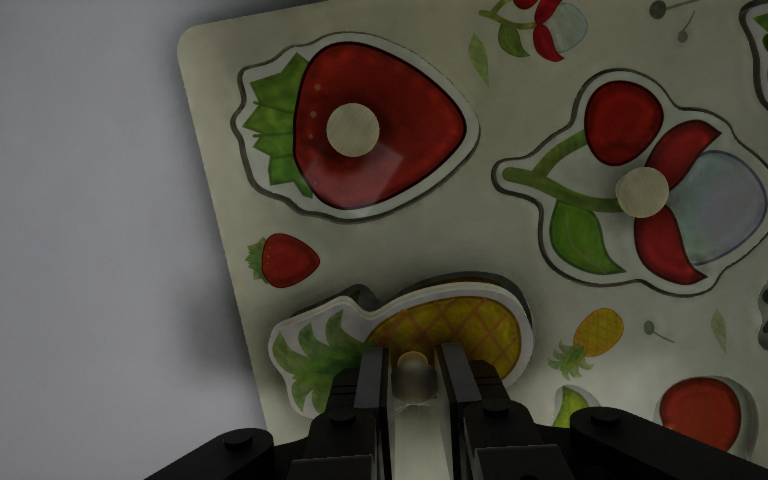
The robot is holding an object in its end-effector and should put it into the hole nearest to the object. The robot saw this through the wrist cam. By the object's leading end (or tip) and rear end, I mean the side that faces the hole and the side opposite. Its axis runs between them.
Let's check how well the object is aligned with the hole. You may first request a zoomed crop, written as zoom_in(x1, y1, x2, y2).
zoom_in(230, 30, 680, 480)
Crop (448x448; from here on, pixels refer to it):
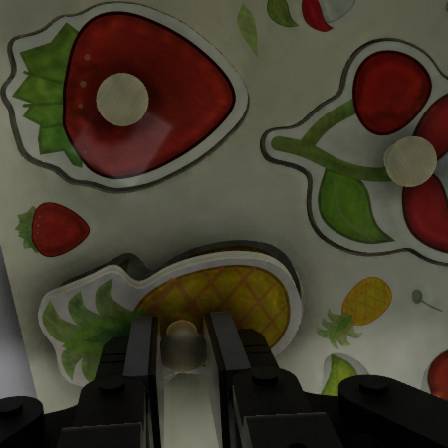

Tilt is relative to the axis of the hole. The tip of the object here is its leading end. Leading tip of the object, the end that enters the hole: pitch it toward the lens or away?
Away

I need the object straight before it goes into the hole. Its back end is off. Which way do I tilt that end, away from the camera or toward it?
Toward the camera.

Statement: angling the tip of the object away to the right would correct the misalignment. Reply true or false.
false

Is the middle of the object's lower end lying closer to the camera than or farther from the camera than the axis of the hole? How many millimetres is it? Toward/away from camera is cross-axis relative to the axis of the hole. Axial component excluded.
closer, 3.8 mm
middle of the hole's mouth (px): (181, 316)
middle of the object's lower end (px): (171, 316)
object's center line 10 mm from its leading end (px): (173, 340)
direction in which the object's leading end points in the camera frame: [-0.01, -0.45, 0.89]
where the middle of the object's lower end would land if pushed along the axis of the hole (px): (170, 305)
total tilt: 16 degrees
